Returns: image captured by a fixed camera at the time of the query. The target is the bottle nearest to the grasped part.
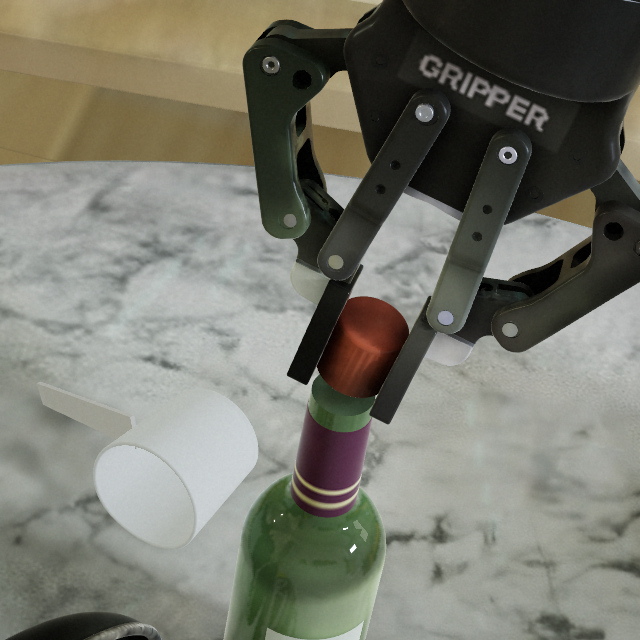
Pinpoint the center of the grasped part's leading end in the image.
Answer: (351, 369)
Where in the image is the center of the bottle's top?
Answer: (343, 391)
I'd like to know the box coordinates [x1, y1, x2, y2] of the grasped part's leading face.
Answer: [315, 340, 388, 398]
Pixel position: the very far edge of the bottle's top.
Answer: (348, 368)
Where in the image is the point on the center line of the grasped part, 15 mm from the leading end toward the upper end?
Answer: (367, 337)
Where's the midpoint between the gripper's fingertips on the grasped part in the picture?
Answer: (343, 385)
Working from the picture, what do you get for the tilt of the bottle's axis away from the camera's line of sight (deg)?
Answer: 44°
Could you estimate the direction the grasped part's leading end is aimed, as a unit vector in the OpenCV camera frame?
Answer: [-0.30, 0.66, 0.69]
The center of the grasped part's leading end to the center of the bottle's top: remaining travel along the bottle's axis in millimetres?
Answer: 9.2 mm
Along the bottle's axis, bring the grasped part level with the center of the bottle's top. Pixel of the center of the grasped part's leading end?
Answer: (347, 389)
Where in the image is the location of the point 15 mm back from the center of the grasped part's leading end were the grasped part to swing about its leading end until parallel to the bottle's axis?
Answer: (358, 335)
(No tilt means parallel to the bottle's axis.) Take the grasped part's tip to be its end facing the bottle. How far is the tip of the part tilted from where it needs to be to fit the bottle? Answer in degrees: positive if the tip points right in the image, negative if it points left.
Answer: -10°
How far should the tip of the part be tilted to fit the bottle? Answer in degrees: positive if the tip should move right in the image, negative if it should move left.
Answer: +10°
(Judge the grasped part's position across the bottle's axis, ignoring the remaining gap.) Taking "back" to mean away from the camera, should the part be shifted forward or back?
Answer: forward
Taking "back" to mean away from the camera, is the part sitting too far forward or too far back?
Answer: too far back
